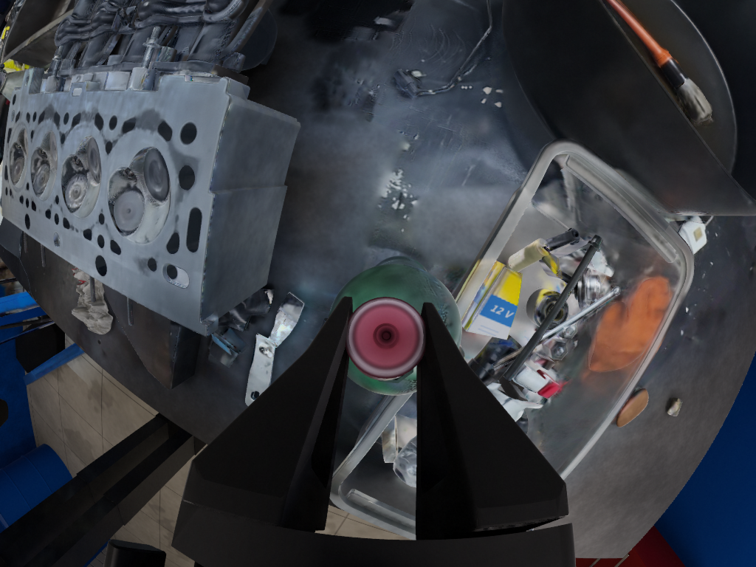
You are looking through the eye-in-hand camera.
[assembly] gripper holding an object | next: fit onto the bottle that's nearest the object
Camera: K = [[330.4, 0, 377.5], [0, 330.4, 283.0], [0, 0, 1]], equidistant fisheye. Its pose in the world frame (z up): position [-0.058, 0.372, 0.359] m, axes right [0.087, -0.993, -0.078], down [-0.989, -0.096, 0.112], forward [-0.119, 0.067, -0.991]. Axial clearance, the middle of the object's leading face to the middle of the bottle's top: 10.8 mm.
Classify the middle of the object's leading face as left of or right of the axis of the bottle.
left
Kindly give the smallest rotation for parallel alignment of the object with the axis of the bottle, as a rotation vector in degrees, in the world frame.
[-3, -25, 0]
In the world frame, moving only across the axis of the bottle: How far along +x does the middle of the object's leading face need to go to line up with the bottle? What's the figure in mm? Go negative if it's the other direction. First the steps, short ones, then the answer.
Move right ≈ 3.3 mm, along [-0.05, -1.00, 0.00]
Move farther from the camera ≈ 9.6 mm, along [-1.00, 0.05, 0.00]
x: 3.3 × -0.05 + 9.6 × -1.0 = -9.8 mm
Answer: -9.8
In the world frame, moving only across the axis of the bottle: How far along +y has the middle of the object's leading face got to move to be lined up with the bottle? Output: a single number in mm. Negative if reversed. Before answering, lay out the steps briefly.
Move right ≈ 3.3 mm, along [-0.05, -1.00, 0.00]
Move farther from the camera ≈ 9.6 mm, along [-1.00, 0.05, 0.00]
y: 3.3 × -1.0 + 9.6 × 0.05 = -2.8 mm
Answer: -2.8
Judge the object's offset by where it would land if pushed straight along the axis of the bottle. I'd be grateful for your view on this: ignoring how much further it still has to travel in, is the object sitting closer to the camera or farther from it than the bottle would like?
closer
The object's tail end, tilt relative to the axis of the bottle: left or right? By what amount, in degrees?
right, 1 degree
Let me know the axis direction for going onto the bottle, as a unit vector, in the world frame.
[0.00, 0.00, -1.00]
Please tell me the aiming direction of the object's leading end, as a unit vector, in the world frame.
[-0.43, 0.04, -0.90]
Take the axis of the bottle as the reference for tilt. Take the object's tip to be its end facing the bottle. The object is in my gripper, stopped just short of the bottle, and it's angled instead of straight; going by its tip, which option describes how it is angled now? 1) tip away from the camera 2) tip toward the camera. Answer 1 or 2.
1
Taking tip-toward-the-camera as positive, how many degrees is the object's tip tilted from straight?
-26 degrees
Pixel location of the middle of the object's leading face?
(384,345)
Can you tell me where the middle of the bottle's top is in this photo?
(390,361)
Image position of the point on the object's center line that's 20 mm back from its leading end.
(386,336)
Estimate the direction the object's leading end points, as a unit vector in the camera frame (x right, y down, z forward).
[-0.01, 0.32, 0.95]
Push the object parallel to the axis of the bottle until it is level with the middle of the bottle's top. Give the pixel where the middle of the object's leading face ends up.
(386,337)
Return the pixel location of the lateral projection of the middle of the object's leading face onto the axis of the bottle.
(389,371)
